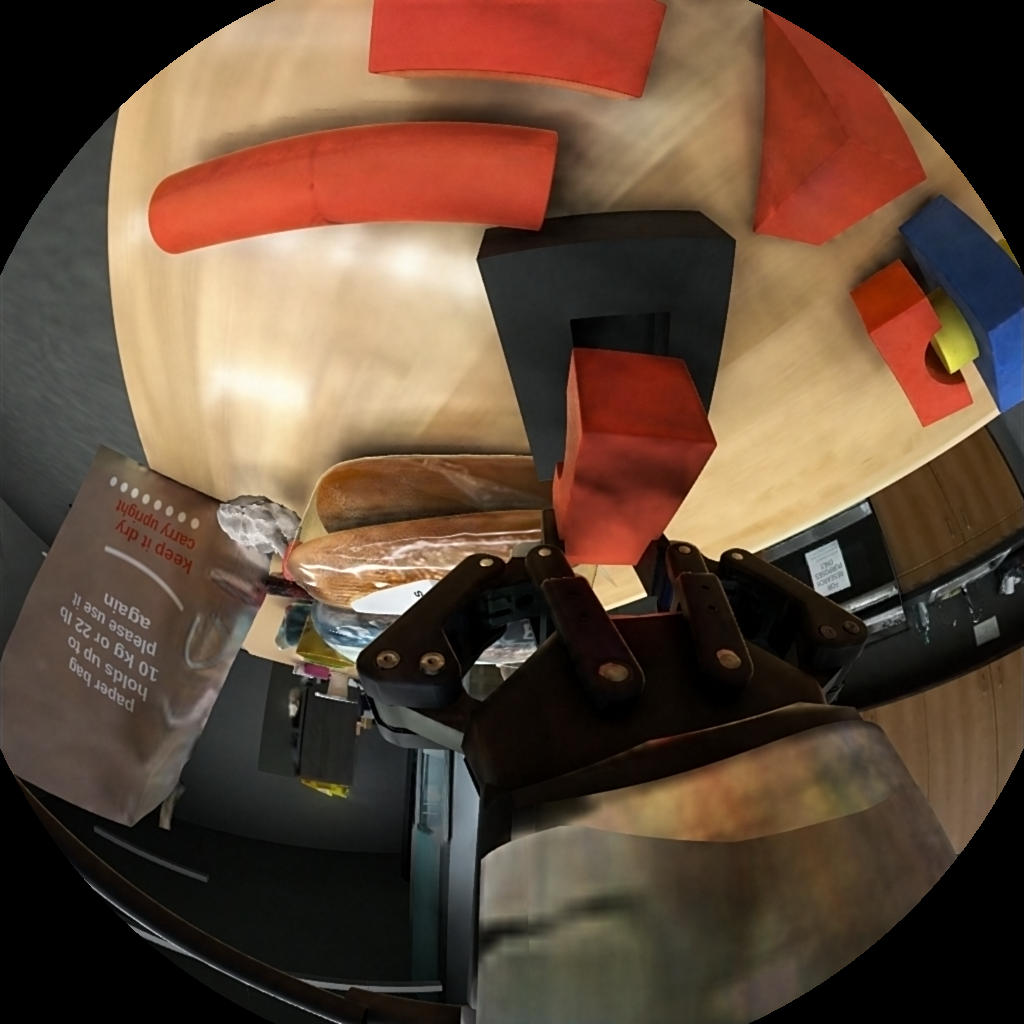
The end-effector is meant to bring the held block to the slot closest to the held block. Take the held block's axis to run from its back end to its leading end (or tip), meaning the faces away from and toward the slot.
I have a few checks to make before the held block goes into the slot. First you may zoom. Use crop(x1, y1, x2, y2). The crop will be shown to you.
crop(430, 280, 750, 600)
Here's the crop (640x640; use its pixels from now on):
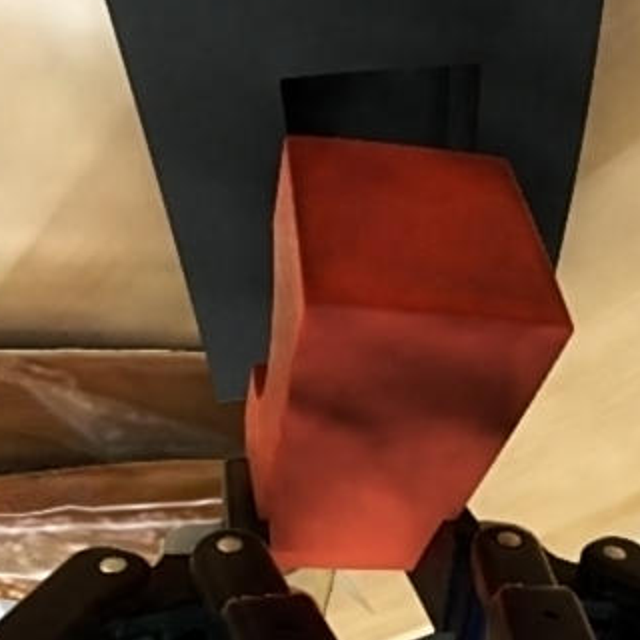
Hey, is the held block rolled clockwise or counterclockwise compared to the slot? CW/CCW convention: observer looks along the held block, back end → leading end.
clockwise
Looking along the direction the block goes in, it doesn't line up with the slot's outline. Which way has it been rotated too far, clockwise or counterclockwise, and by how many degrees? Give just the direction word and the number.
clockwise 12
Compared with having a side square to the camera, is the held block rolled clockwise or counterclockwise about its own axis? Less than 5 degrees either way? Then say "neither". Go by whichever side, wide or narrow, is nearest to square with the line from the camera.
clockwise
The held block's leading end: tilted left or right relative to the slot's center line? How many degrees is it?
0 degrees
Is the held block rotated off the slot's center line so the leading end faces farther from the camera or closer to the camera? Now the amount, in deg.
1 degree farther
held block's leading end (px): (357, 304)
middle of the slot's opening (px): (385, 222)
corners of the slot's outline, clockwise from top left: (279, 78), (481, 63), (457, 331), (310, 343)
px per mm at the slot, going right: 4.7
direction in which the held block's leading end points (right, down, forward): [0.04, -0.85, 0.53]
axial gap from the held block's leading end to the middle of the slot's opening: 24 mm
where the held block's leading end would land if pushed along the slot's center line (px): (342, 220)
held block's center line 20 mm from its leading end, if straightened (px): (371, 388)
